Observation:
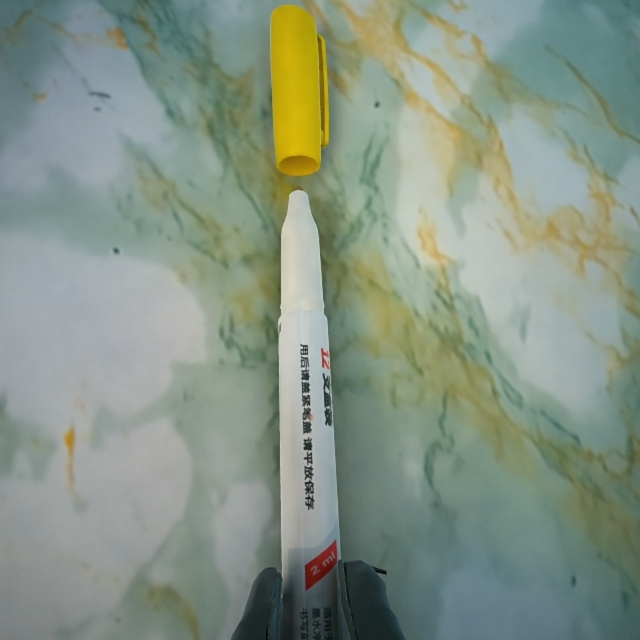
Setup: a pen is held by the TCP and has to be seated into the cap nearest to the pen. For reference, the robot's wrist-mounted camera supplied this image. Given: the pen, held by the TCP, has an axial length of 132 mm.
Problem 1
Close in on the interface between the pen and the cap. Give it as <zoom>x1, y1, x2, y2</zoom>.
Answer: <zoom>120, 110, 390, 380</zoom>
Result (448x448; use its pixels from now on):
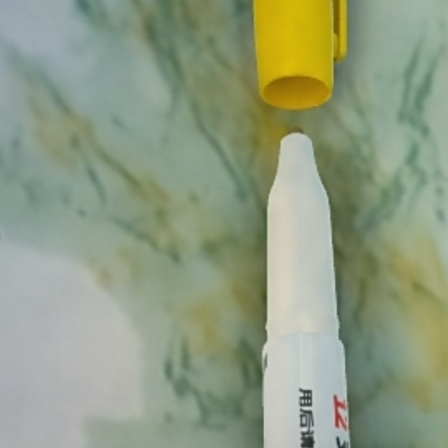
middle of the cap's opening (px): [296, 93]
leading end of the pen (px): [295, 126]
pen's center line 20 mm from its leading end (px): [300, 256]
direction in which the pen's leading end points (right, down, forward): [-0.04, -0.92, 0.38]
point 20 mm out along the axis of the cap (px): [301, 221]
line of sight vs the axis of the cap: 61 degrees
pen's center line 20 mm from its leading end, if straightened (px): [300, 265]
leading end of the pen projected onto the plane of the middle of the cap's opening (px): [293, 70]
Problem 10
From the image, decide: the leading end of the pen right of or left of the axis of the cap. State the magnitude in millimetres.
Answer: 0 mm
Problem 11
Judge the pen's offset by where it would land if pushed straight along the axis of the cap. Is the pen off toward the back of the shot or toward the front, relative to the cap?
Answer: Toward the front
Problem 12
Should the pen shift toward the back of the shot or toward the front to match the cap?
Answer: Toward the back
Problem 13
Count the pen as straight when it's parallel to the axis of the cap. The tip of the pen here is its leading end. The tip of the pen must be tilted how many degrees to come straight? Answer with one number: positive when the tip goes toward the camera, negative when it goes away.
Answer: +8°
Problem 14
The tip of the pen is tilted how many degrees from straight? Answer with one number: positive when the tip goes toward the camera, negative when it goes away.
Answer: -8°
